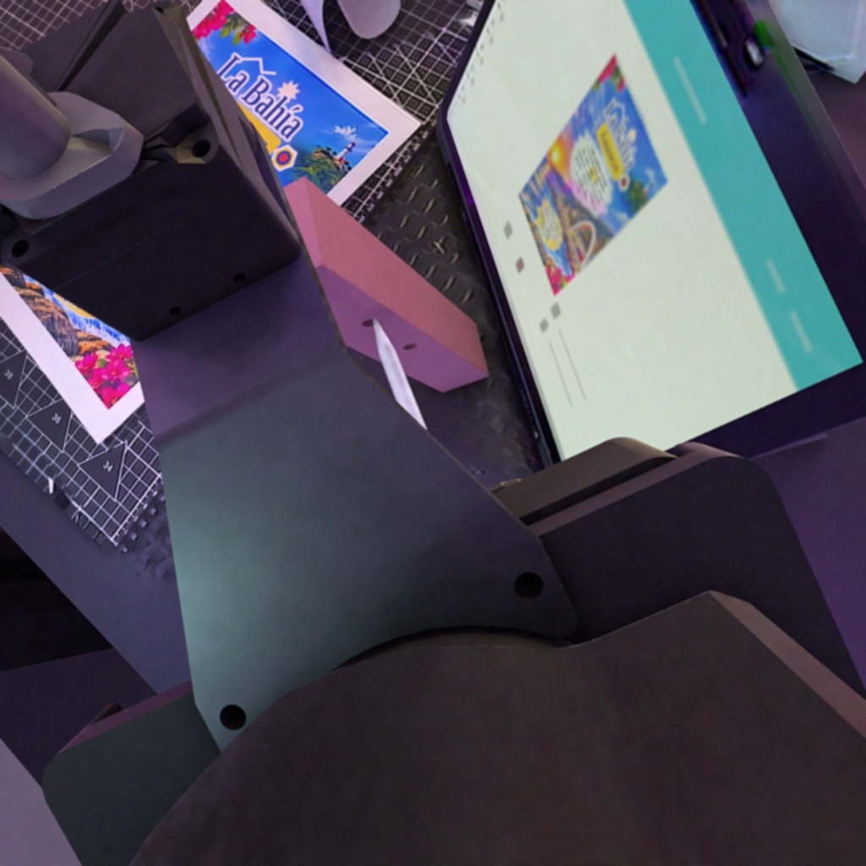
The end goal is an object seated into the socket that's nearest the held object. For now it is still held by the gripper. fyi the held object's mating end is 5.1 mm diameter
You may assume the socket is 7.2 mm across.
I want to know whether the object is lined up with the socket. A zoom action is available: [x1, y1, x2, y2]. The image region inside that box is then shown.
[310, 280, 420, 390]
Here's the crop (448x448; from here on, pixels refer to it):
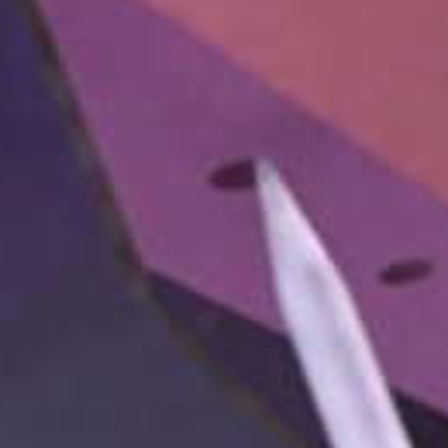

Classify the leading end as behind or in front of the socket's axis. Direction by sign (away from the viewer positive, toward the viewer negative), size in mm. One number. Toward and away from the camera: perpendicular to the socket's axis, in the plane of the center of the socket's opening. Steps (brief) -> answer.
Leading end at (260, 160), socket at (241, 175)
Gap along the axis ≈ 3.1 mm
Pushed straight in, it lands at (254, 131)
Its miss has a component of 40.4 px toward the viewer
Scale that way ≈ 4.37 px/mm
Offset = 40.4 / 4.37 = 9.2 mm
Final answer: -9.2

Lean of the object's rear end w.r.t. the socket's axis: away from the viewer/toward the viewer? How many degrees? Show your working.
If it were straight, the object would be seen about 65° from end-on
It's seen about 44° from end-on
Its rear end leans 65 - 44 = 21° toward the viewer, so its leading end points away from the viewer
Final answer: Toward, 21°

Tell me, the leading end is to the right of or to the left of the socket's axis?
Right

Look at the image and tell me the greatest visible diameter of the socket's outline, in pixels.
70 px

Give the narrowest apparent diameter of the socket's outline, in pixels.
30 px

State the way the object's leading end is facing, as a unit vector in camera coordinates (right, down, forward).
[-0.31, -0.77, 0.56]

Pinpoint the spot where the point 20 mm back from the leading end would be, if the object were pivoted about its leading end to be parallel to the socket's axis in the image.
(301, 350)
